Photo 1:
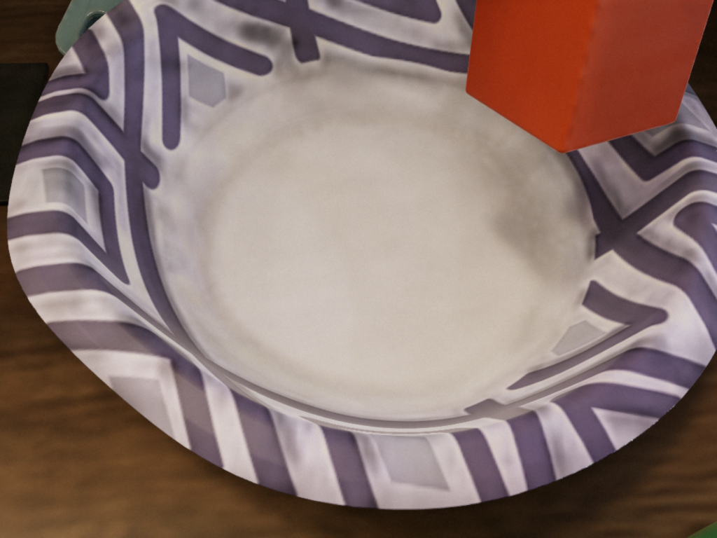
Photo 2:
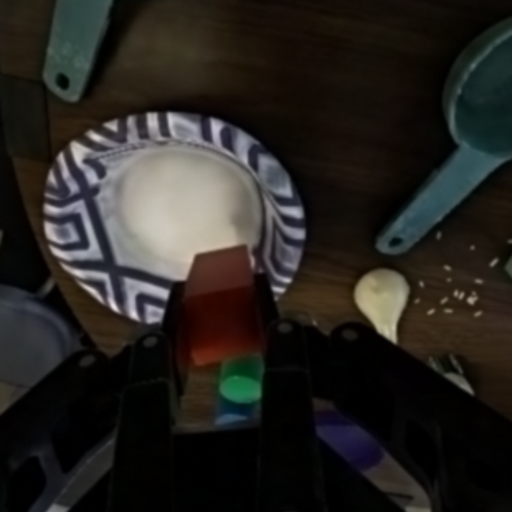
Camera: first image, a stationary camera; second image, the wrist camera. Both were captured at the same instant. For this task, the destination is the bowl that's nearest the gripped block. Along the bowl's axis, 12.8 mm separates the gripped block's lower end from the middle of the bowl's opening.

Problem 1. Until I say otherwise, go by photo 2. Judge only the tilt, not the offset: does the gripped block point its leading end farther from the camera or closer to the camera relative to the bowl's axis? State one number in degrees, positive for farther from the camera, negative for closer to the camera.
20.0
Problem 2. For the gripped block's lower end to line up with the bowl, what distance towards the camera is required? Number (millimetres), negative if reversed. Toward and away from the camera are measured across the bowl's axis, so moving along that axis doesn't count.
2.5
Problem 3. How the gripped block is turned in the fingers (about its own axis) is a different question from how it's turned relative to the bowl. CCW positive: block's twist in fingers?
+6.8°
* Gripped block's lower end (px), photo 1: (566, 108)
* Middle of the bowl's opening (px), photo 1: (388, 140)
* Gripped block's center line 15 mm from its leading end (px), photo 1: (583, 33)
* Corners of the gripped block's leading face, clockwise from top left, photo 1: (462, 93), (571, 69), (677, 124), (560, 157)
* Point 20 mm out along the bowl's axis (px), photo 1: (398, 67)
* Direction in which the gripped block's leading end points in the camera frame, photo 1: [-0.03, 0.80, 0.60]
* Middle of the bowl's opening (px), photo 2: (172, 242)
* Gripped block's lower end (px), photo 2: (226, 273)
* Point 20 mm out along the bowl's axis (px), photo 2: (163, 263)
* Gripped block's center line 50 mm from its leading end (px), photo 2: (223, 315)
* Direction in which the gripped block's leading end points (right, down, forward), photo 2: [0.01, -0.19, 0.98]
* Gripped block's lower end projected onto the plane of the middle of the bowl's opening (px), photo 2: (228, 259)
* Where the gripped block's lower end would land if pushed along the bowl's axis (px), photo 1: (549, 152)
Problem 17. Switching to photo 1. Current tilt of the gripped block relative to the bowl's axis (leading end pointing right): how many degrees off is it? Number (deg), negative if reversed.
6.9
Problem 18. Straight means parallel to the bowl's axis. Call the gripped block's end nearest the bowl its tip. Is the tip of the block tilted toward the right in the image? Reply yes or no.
yes
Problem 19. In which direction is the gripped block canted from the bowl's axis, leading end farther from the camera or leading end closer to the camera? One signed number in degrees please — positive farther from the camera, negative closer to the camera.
-18.8
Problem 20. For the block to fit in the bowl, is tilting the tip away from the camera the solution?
Yes
